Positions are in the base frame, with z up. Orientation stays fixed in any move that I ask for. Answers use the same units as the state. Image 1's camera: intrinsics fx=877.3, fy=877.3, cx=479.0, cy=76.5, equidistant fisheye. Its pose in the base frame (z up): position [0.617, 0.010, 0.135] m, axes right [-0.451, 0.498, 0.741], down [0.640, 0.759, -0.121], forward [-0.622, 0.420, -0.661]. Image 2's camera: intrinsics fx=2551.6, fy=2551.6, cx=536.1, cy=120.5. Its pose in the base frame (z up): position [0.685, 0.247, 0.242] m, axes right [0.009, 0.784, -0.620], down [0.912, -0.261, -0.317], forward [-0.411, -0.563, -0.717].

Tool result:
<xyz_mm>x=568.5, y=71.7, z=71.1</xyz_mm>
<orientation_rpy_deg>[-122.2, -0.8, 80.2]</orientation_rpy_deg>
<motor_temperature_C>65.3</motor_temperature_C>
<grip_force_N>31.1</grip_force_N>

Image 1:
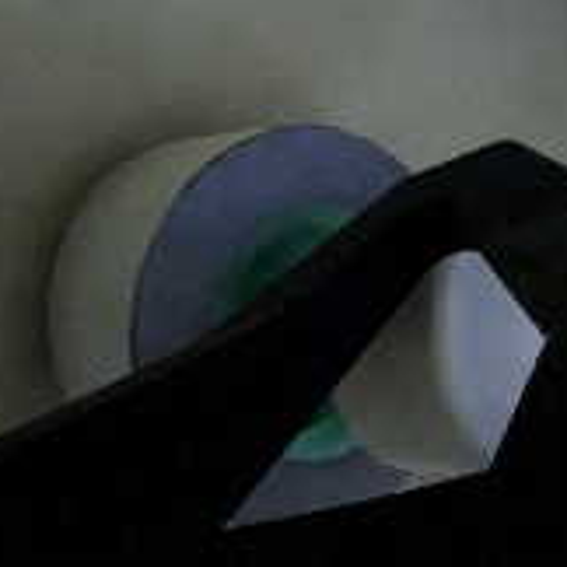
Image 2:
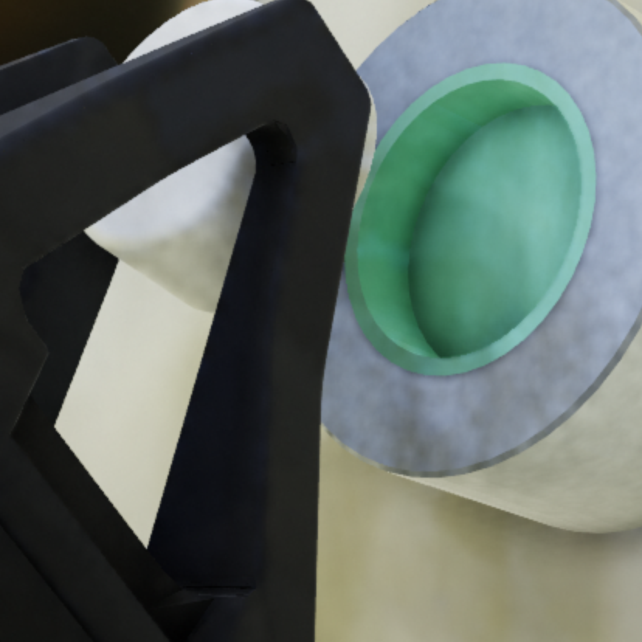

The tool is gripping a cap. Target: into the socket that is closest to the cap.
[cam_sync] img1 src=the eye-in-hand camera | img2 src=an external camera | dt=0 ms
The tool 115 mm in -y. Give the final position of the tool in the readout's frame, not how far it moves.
x=568.5, y=-43.3, z=71.1
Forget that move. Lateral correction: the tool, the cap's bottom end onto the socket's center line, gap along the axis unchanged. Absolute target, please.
x=565.8, y=78.0, z=71.1
